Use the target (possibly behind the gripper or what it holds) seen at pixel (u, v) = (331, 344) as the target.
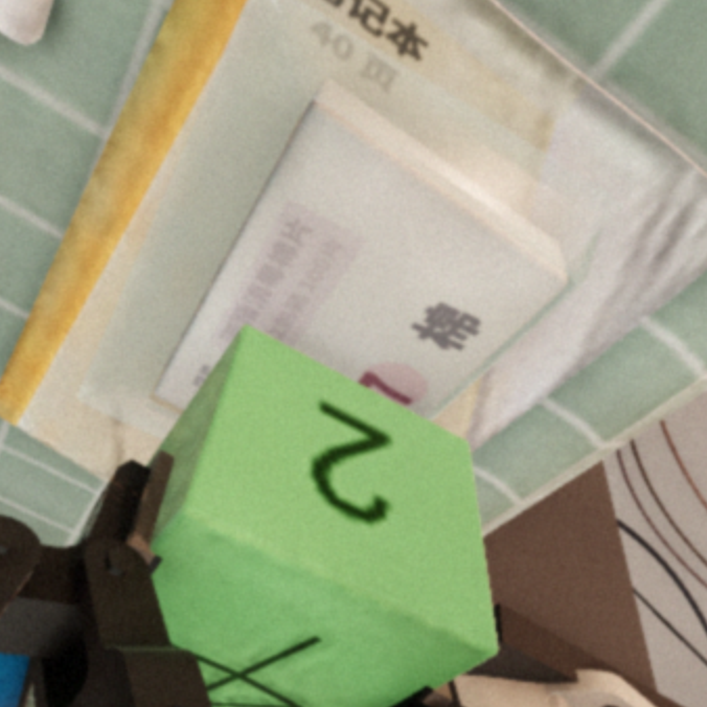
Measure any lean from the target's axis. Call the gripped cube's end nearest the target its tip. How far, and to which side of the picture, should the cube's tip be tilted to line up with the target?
2° to the right
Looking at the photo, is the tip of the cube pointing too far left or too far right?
It's pointing too far left.
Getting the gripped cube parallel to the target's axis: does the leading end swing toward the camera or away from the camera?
toward
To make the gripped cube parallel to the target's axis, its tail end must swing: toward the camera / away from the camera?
away
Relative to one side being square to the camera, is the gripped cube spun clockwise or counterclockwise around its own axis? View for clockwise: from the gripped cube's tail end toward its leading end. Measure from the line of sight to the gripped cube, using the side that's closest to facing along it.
clockwise
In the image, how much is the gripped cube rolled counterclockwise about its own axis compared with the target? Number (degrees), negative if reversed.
-3
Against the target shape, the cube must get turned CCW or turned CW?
CCW
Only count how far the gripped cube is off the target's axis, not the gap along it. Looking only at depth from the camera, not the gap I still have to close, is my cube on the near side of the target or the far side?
It's on the far side.
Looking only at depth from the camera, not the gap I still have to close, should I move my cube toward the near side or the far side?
Toward the near side.
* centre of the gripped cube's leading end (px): (289, 464)
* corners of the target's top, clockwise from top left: (306, 76), (601, 268), (346, 505), (135, 400)
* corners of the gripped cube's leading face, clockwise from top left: (252, 309), (470, 441), (315, 576), (132, 484)
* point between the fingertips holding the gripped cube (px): (275, 550)
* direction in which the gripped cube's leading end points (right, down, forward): [0.13, -0.63, 0.77]
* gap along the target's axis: 20.5 mm
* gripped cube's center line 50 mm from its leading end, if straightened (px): (253, 620)
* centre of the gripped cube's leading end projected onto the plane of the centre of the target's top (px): (300, 416)
